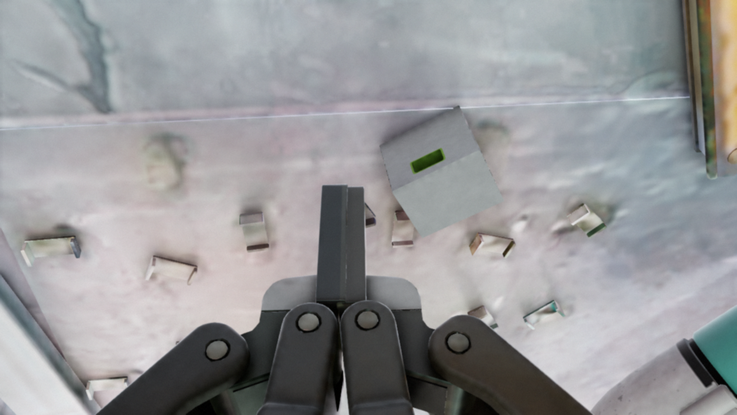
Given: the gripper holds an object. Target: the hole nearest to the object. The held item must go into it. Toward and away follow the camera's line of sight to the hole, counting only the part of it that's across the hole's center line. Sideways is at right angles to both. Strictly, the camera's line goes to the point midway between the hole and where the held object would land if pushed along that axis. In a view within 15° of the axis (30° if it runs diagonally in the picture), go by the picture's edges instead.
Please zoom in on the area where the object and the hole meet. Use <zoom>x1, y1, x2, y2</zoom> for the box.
<zoom>230, 80, 470, 320</zoom>
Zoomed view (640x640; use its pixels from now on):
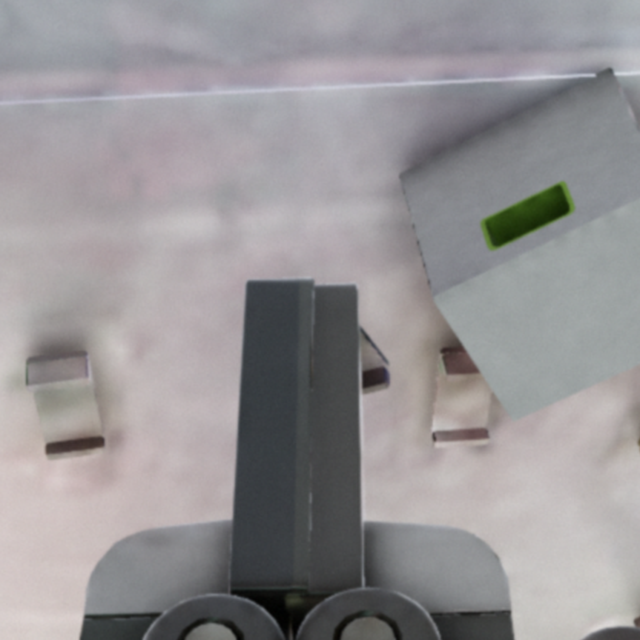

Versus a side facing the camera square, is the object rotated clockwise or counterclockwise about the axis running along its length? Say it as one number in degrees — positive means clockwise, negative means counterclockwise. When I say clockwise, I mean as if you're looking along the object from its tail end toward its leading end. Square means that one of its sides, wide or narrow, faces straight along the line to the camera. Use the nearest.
32

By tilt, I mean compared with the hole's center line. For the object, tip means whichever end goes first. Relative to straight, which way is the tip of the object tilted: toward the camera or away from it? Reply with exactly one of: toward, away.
away

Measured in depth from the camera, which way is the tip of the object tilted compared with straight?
Away from the camera

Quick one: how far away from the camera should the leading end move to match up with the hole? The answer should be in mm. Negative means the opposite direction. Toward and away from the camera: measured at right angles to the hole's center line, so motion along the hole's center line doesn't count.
9.9

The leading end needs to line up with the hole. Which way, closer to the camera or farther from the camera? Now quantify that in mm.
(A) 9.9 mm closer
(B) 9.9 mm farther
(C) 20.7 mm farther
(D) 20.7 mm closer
B

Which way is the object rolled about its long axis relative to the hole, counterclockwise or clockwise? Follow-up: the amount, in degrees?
13 degrees clockwise

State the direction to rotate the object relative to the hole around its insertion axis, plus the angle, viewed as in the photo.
counterclockwise, 13°
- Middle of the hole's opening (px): (527, 216)
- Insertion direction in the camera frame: [0.44, 0.61, 0.66]
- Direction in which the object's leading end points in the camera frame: [0.41, 0.52, 0.75]
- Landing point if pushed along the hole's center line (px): (364, 393)
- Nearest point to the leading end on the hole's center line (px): (521, 205)
